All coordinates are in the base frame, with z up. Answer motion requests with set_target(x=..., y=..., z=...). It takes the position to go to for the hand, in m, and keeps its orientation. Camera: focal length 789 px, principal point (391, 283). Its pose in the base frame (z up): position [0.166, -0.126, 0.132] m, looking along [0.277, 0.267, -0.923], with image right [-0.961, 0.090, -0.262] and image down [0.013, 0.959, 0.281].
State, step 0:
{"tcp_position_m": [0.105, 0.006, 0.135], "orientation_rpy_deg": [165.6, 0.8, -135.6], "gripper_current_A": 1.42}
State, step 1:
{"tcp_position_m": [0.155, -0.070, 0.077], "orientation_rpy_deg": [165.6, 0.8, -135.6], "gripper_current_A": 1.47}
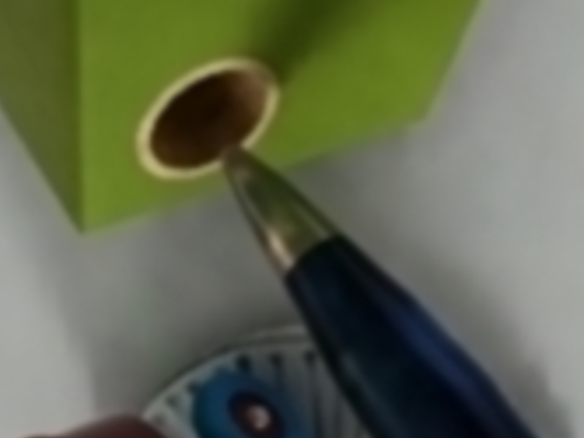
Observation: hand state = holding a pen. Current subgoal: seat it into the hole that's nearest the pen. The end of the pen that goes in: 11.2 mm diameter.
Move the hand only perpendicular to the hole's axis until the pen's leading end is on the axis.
set_target(x=0.155, y=-0.071, z=0.078)
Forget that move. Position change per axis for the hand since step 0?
[0.050, -0.076, -0.058]
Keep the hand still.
set_target(x=0.155, y=-0.070, z=0.077)
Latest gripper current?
1.47 A
